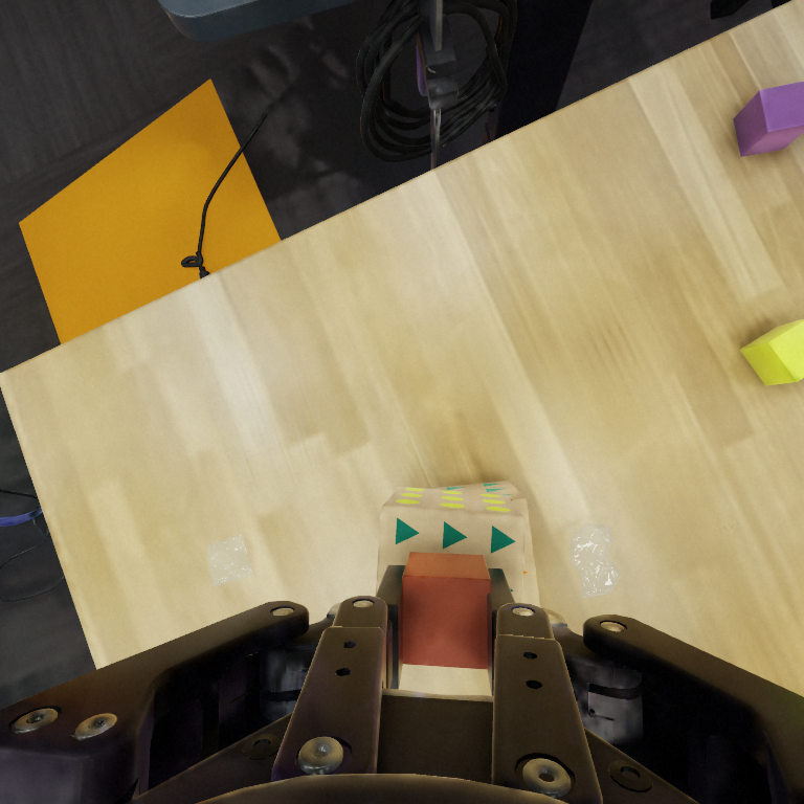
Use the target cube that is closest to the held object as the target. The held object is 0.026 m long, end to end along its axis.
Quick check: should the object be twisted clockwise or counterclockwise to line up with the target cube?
clockwise

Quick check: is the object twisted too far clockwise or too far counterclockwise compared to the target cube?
counterclockwise

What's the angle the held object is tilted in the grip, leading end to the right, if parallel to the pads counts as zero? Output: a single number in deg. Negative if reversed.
0

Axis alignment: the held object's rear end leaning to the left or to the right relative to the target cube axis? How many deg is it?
1 degree right

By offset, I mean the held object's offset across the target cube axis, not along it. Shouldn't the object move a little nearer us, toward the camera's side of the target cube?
No

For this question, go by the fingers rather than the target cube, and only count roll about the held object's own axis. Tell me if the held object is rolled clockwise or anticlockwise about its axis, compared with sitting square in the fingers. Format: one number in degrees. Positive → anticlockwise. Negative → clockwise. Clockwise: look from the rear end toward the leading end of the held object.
0
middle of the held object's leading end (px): [445, 590]
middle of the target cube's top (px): [448, 584]
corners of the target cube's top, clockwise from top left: [381, 505], [526, 517], [518, 667], [372, 650]
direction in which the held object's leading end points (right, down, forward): [0.10, 0.05, 0.99]
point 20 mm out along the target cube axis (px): [448, 605]
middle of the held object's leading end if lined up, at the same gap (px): [448, 597]
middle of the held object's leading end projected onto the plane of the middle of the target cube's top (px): [446, 577]
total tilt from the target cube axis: 1 degree
